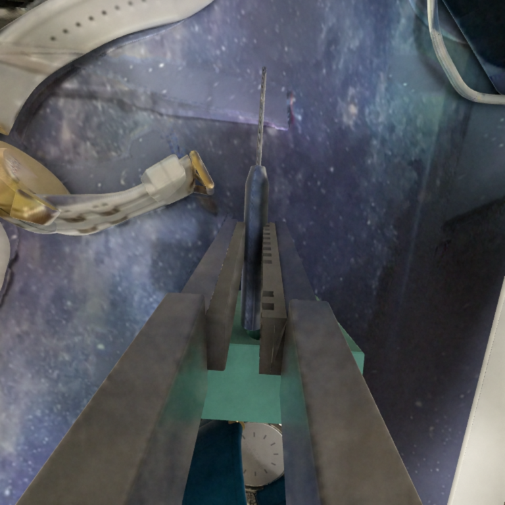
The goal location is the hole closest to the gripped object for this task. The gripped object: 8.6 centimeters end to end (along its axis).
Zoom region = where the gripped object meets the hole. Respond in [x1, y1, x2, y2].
[180, 220, 340, 380]
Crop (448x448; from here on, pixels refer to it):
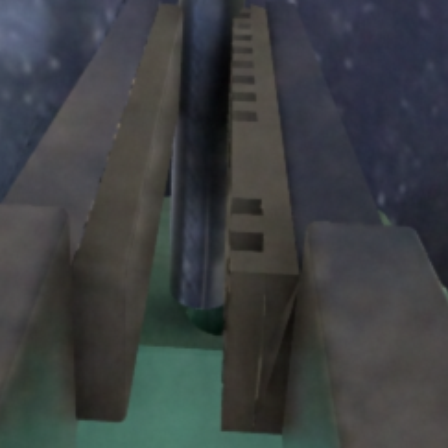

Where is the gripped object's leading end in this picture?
[201, 294]

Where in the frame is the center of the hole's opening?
[222, 314]

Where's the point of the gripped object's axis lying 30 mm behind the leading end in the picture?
[211, 55]

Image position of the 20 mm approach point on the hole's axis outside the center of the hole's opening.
[232, 157]

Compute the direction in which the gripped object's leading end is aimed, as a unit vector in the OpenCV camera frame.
[-0.04, 0.99, 0.11]

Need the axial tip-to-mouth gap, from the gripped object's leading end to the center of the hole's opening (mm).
2 mm

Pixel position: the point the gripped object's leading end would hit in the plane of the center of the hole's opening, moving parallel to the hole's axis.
[200, 313]

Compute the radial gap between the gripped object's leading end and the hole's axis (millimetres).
3 mm
